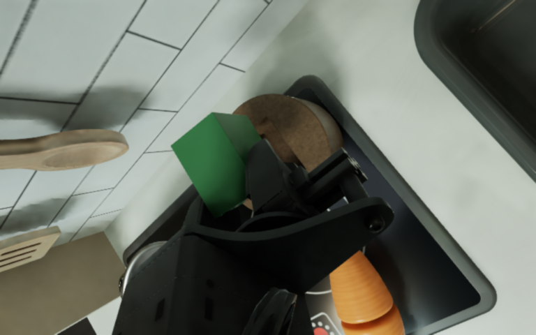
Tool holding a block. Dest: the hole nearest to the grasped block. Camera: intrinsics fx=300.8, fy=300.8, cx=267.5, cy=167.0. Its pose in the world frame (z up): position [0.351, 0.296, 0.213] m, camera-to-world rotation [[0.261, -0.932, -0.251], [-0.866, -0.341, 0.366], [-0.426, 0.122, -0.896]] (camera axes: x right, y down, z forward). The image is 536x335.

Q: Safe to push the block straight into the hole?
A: Not yet. Tilt the block's back end 6 degrees to the far side, pivoting on its leading end. Roll it 6 degrees counterclockwise, as seen from its back end. Move the block 1 mm toward the bottom of the picture. Then slide it straight in.
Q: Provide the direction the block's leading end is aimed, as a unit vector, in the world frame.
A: [-0.04, 0.10, -0.99]
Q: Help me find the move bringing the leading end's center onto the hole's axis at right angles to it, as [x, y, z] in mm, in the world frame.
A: [-0.9, -0.8, 0.0]
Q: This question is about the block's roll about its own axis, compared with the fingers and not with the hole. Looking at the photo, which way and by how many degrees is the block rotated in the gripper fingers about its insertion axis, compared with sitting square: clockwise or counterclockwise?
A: clockwise, 7°
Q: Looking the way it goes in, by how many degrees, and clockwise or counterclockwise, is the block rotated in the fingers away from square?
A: It's rotated 7° clockwise away from square.
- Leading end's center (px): [247, 158]
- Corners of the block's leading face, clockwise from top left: [211, 142], [247, 115], [285, 176], [247, 200]
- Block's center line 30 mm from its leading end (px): [220, 165]
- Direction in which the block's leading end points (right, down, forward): [0.33, -0.12, 0.94]
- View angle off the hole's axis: 26 degrees
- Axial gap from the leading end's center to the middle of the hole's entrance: 27 mm
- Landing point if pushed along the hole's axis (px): [268, 154]
